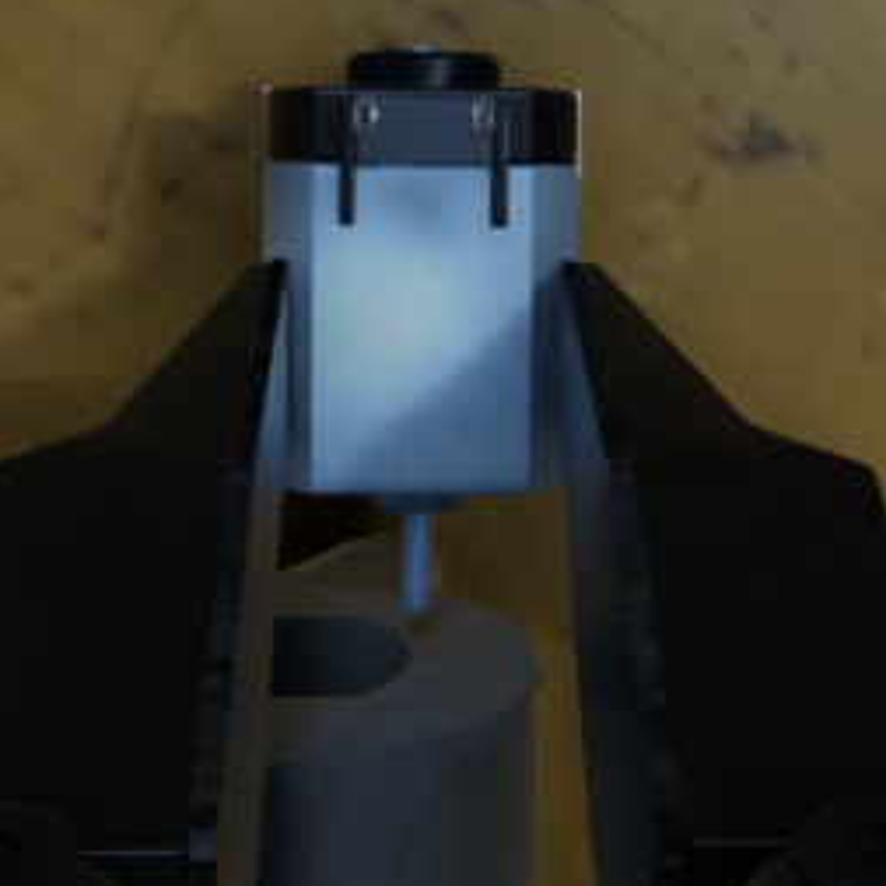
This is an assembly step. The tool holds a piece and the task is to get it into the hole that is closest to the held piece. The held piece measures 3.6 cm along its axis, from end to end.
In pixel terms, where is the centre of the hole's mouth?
(248, 655)

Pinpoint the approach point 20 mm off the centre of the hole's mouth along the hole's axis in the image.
(247, 350)

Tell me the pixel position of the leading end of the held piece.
(417, 611)

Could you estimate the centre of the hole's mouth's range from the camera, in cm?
14.8 cm

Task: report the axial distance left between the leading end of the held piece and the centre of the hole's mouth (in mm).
3.0 mm

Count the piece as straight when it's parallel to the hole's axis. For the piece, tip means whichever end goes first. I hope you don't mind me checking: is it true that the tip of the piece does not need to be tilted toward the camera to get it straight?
Yes

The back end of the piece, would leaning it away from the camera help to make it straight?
No

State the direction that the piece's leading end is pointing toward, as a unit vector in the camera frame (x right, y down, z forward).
[-0.01, 1.00, 0.03]

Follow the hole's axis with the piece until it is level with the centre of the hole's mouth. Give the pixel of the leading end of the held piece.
(417, 656)
